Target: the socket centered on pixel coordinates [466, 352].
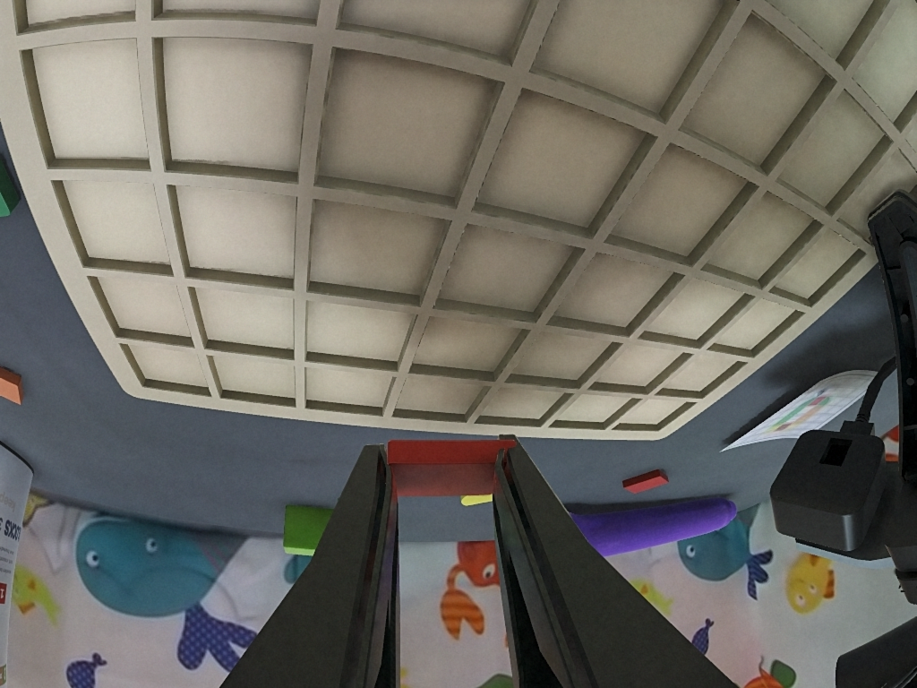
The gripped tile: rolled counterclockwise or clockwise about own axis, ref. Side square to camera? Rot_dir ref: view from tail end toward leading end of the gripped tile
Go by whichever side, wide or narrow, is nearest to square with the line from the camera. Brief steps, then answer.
Across its leading end, its midline runs from [386, 460] to [501, 459]
Square to the camera, that would run from [387, 462] to [503, 456]
So it's rolled about 8° clockwise
So: Clockwise
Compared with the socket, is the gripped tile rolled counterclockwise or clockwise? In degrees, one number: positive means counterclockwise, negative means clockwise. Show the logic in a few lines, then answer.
Across its leading end, its midline runs from [386, 460] to [501, 459]
Matched to the socket, that would run from [387, 457] to [499, 462]
So it's rolled about 8° counterclockwise
So: 8
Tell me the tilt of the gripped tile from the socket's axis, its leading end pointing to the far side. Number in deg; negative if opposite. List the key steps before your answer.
If it were straight, the gripped tile would be seen about 70° from end-on
It's seen about 71° from end-on
Its tail end leans 71 - 70 = 1° to the far side, so its leading end points to the near side
So: -1
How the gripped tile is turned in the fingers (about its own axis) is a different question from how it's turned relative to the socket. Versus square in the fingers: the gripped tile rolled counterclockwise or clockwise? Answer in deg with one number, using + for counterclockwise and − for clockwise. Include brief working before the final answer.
Across its leading end, its midline runs from [386, 460] to [501, 459]
Square in the fingers, that would run from [387, 462] to [503, 457]
So it's rolled about 7° clockwise
So: -7
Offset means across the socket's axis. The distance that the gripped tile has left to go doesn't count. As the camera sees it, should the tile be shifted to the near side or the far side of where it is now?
the far side
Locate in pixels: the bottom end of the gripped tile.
[445, 460]
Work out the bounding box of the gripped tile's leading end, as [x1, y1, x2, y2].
[386, 438, 516, 476]
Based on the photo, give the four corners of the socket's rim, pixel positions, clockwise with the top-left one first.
[430, 316], [530, 330], [494, 381], [408, 372]
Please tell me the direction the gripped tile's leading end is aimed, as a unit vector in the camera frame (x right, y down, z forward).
[-0.06, -0.83, 0.55]
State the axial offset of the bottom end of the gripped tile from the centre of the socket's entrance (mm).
33.7 mm
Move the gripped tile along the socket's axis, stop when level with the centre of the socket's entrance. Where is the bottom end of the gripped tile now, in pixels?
[439, 334]
